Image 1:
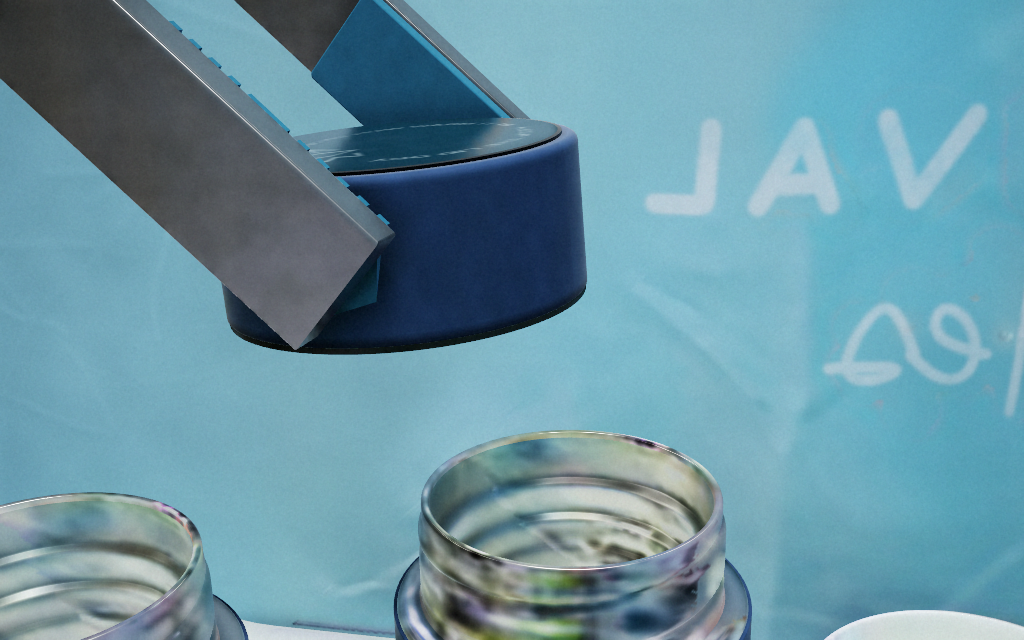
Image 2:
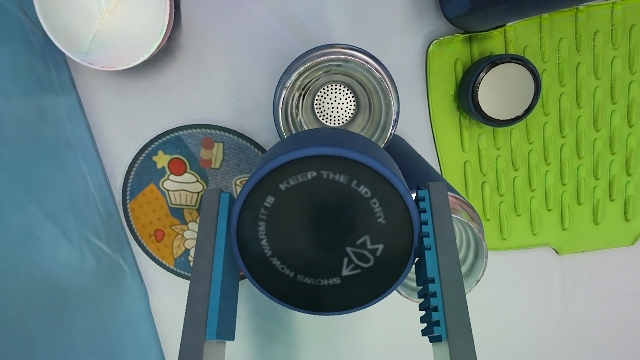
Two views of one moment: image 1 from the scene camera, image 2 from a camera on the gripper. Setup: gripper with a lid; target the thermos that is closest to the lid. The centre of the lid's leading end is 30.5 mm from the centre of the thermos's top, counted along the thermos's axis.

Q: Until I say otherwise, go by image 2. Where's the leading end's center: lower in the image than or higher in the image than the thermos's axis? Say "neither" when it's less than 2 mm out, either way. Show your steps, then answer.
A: Leading end at (326, 205), thermos at (336, 115)
Gap along the axis ≈ 30.5 mm
Pushed straight on, it lands at (327, 183)
Its miss has a component of 68.1 px toward the bottom of the picture
Scale that way ≈ 2.14 px/mm
Offset = 68.1 / 2.14 = 31.8 mm
Answer: lower
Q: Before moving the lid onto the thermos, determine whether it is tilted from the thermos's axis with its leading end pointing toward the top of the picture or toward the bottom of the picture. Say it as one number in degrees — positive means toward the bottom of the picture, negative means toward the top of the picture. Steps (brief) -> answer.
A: Leading end at (326, 205)
20 mm back along its center line: (324, 229)
If it were straight, that would be at (325, 225)
The difference has a component of 4.1 px toward the bottom of the picture
At about 2.68 px/mm, that's 4.1 / 2.68 = 1.5 mm
Its rear end leans asin(1.5 / 20) = 4° that way, so its leading end points toward the top of the picture
Answer: -4
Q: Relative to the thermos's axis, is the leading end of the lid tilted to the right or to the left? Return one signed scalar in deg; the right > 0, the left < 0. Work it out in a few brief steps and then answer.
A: Leading end at (326, 205)
20 mm back along its center line: (324, 229)
If it were straight, that would be at (325, 225)
The difference has a component of 0.9 px to the left
At about 2.89 px/mm, that's 0.9 / 2.89 = 0.3 mm
Its rear end leans asin(0.3 / 20) = 1° that way, so its leading end points to the right
Answer: 1
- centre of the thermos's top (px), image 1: (571, 490)
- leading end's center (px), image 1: (409, 297)
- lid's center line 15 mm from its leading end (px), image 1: (400, 214)
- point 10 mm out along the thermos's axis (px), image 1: (570, 438)
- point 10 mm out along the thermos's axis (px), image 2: (336, 118)
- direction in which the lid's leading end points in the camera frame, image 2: [0.04, -0.35, 0.94]
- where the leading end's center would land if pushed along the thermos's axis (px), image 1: (417, 453)
